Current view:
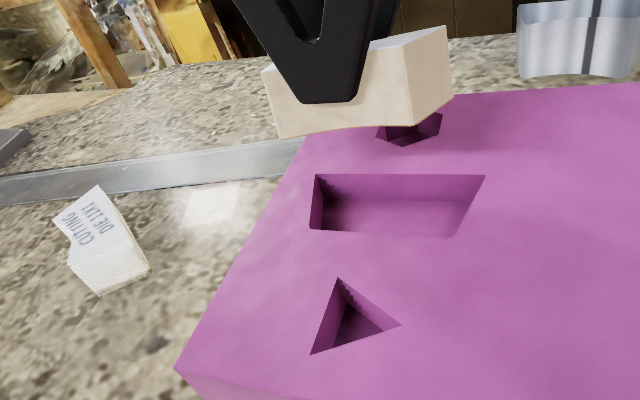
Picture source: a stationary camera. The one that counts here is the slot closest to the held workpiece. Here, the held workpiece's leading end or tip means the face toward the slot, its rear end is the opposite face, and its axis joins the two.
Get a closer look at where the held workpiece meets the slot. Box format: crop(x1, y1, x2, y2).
crop(240, 0, 580, 340)
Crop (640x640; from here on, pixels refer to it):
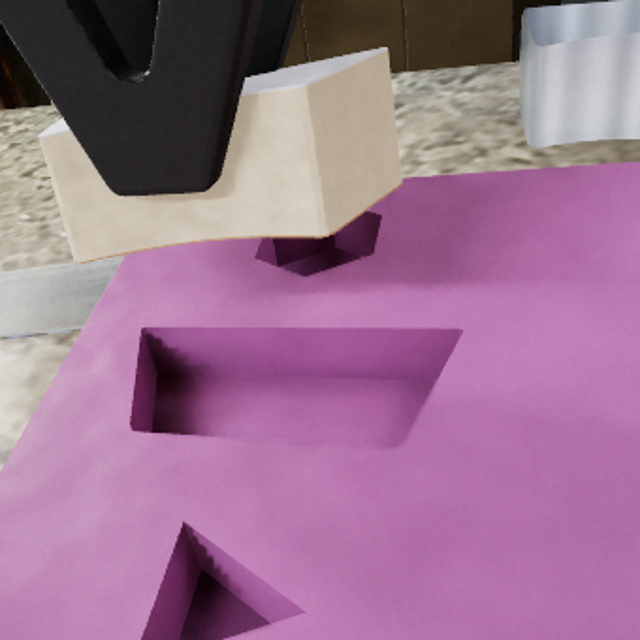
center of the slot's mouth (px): (273, 379)
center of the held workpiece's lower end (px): (216, 227)
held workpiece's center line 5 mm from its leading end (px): (209, 192)
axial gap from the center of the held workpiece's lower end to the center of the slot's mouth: 22 mm
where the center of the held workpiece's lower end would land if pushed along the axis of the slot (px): (245, 346)
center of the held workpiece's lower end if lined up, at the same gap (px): (246, 256)

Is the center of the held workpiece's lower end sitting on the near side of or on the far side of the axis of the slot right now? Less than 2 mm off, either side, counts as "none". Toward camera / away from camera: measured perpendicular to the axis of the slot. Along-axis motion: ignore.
far side

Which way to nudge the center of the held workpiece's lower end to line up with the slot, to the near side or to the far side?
near side

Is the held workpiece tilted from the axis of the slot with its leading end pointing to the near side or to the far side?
near side

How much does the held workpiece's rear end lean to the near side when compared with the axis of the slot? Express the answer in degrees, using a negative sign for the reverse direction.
-16
